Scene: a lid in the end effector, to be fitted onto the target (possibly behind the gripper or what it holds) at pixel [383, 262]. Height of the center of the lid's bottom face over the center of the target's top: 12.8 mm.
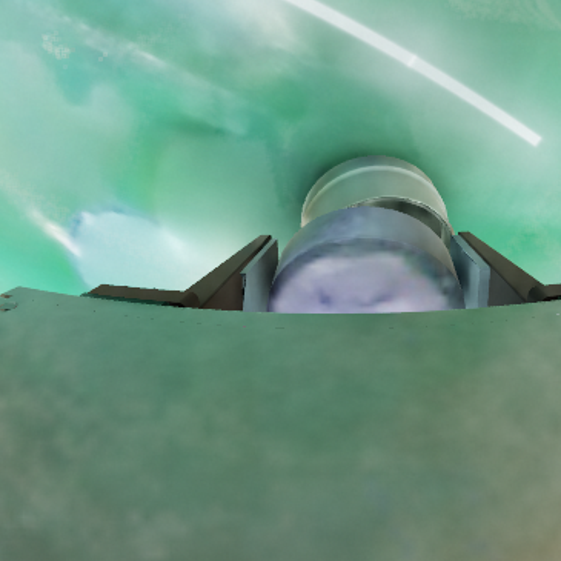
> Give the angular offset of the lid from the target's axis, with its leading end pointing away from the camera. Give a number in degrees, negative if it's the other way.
4

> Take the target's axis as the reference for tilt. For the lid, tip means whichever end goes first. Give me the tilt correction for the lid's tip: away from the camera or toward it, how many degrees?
Toward the camera, 4°

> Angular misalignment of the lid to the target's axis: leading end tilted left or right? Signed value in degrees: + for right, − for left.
6

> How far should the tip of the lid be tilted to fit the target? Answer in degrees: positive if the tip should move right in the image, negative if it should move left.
-6°

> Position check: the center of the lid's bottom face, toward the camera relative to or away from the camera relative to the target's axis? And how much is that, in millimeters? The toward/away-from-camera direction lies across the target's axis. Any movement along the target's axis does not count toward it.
toward, 1.7 mm

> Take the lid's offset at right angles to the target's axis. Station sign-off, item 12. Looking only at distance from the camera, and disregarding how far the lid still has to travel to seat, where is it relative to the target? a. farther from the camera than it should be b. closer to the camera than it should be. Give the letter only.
b

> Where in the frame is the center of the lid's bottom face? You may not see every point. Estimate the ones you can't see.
(365, 285)

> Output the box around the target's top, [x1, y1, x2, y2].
[305, 194, 456, 316]

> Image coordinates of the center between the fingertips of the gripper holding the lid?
(365, 274)

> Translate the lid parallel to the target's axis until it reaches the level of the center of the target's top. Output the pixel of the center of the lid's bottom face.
(361, 263)

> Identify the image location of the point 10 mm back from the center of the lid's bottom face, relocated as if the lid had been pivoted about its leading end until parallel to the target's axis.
(369, 305)

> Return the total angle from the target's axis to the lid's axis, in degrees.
8 degrees
